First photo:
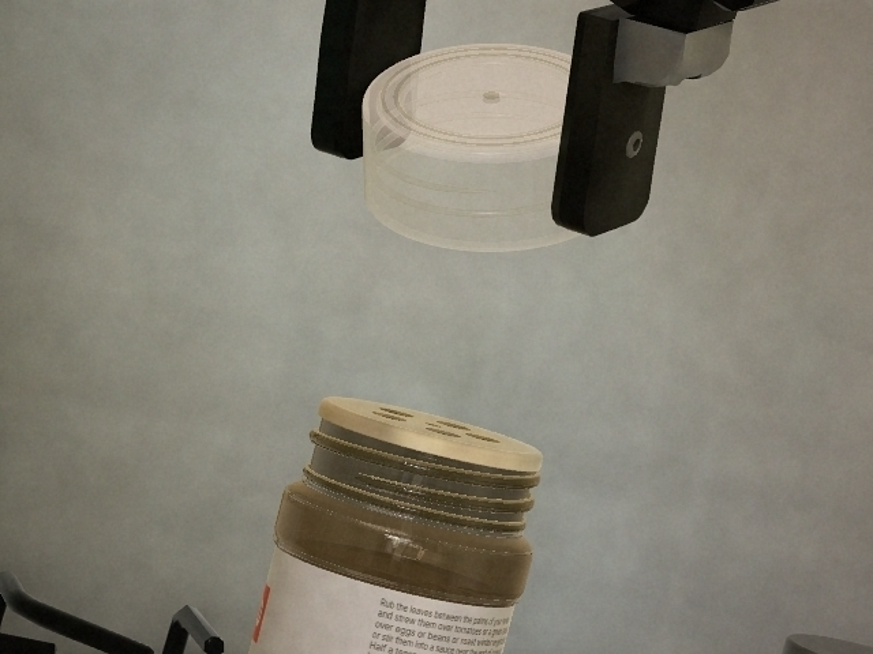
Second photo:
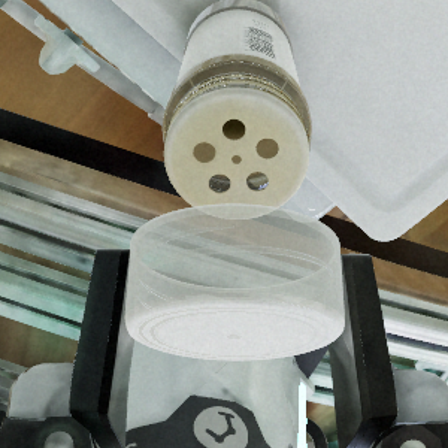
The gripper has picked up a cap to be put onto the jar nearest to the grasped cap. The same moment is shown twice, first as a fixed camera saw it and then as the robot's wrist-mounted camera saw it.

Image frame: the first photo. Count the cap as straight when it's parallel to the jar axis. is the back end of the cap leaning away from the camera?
no

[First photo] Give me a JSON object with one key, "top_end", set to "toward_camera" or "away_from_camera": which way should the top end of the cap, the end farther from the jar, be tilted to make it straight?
{"top_end": "away_from_camera"}

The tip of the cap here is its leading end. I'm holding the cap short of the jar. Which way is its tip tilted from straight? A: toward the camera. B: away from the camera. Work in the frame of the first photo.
B

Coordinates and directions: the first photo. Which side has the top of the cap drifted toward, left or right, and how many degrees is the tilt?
Left, 13°

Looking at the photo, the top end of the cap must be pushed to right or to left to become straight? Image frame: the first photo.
right
